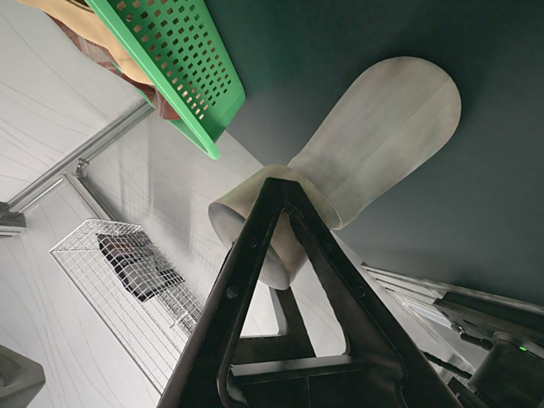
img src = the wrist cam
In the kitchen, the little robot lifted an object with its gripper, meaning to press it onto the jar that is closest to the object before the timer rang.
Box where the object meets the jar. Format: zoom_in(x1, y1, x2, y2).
zoom_in(210, 80, 380, 250)
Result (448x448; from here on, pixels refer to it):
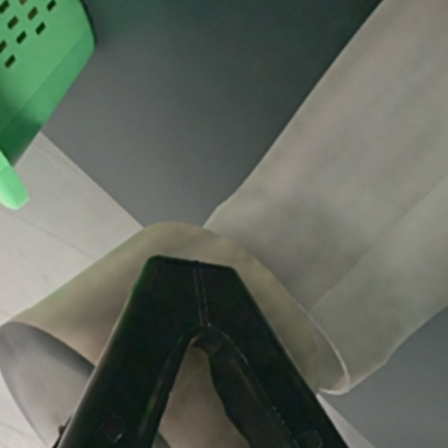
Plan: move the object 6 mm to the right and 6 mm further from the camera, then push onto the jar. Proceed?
Not yet. Swing the object's tail end 23° further from the camera, pivoting on its leading end. Then make that move, and push it straight on.
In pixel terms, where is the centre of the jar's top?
[262, 319]
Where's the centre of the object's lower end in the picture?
[209, 331]
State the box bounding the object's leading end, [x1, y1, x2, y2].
[121, 222, 320, 424]
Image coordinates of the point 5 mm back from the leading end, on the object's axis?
[194, 345]
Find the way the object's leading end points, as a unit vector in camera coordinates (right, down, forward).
[0.64, -0.57, 0.51]
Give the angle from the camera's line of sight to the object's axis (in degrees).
56
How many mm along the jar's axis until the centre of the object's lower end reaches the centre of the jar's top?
11 mm
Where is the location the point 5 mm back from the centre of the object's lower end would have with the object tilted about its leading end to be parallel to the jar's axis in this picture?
[192, 348]
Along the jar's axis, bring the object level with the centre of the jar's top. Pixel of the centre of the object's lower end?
[246, 293]
